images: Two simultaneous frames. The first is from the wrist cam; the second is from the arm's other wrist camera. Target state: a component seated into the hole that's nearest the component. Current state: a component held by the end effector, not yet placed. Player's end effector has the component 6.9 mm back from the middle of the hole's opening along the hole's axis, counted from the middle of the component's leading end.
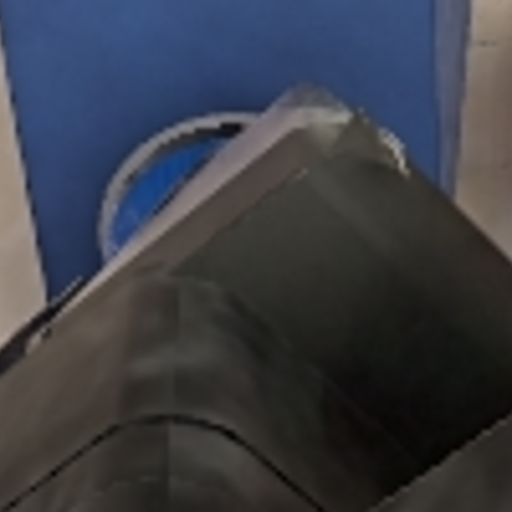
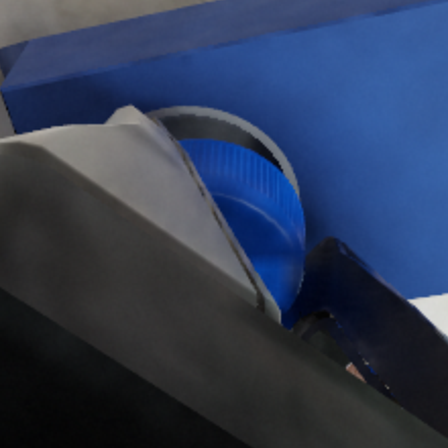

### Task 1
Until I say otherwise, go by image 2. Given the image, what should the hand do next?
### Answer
Move the component 2.2 mm left and 0.6 mm farther from the camera. Then push it straight in.
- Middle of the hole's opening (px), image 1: [237, 236]
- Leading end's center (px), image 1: [237, 253]
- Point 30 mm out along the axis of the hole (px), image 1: [232, 403]
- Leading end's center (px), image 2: [202, 227]
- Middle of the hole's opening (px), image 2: [191, 204]
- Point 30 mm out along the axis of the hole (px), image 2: [171, 326]
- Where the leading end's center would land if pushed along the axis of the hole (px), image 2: [206, 203]
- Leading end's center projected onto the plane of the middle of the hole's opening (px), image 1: [237, 220]
